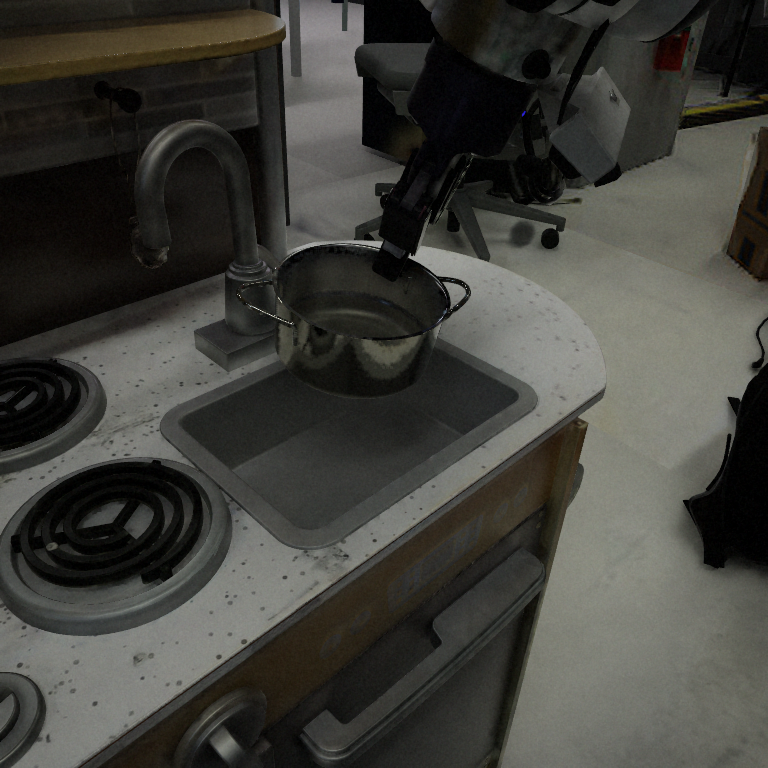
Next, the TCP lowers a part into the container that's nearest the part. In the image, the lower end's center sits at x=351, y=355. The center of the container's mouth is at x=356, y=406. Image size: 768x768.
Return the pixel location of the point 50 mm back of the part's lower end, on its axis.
x=360, y=300
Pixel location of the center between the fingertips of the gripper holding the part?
x=385, y=272
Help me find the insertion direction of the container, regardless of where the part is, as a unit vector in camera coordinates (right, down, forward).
[-0.03, 0.82, 0.57]
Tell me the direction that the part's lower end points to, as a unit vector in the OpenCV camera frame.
[-0.16, 0.77, 0.62]
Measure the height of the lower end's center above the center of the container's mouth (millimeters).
33 mm
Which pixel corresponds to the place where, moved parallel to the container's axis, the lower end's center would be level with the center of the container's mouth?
x=351, y=390
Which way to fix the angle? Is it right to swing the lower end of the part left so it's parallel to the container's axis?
No
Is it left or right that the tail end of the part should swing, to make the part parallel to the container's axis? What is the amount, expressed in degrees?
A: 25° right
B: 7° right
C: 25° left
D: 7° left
D
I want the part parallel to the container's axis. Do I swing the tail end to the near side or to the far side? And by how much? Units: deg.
Far side, 4°
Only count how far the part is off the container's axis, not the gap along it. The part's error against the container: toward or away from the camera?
Away
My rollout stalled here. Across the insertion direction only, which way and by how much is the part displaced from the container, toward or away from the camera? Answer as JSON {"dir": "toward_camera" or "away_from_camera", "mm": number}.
{"dir": "away_from_camera", "mm": 21}
